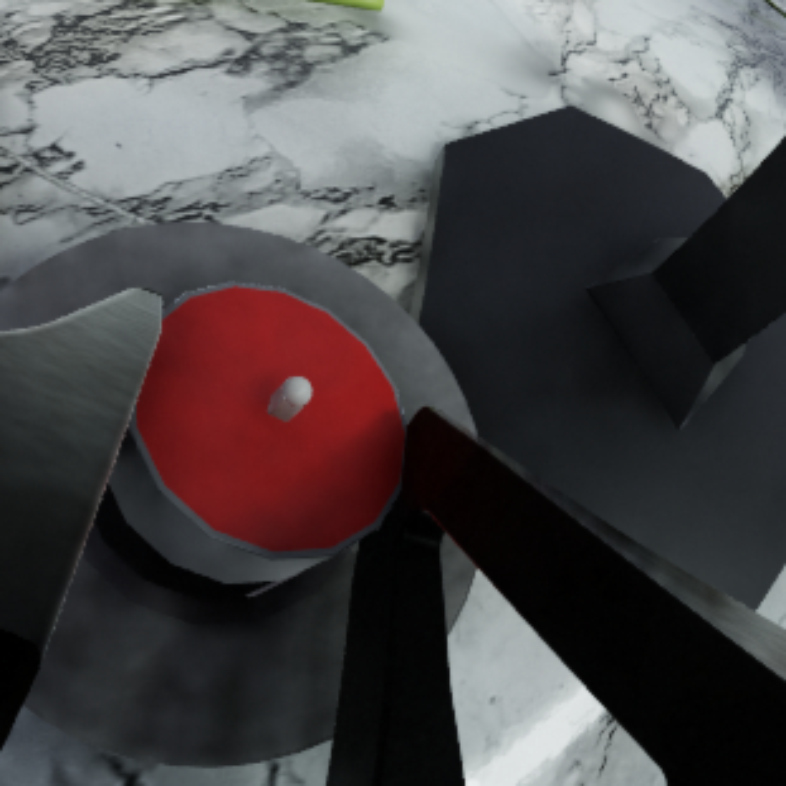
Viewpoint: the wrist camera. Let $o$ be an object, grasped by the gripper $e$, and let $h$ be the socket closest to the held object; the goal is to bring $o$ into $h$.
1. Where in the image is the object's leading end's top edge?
(226, 334)
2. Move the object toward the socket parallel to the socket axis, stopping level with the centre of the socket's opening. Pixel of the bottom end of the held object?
(228, 461)
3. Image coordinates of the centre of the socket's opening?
(218, 467)
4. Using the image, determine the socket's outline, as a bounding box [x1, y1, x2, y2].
[83, 348, 347, 599]
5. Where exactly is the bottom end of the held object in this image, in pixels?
(236, 450)
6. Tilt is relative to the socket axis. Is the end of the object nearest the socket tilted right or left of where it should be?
left
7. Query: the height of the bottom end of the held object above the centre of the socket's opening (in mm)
6.4
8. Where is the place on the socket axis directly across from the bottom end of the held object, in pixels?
(226, 456)
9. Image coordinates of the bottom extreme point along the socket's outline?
(220, 601)
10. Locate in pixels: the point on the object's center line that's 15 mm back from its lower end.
(283, 404)
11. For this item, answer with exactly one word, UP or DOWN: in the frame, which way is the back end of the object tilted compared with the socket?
UP
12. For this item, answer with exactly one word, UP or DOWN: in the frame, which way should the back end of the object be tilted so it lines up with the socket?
DOWN
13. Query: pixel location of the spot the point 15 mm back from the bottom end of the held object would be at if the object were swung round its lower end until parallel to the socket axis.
(261, 417)
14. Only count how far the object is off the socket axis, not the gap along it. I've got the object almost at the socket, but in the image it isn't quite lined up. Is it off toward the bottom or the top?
top
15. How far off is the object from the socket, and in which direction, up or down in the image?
0.9 mm up
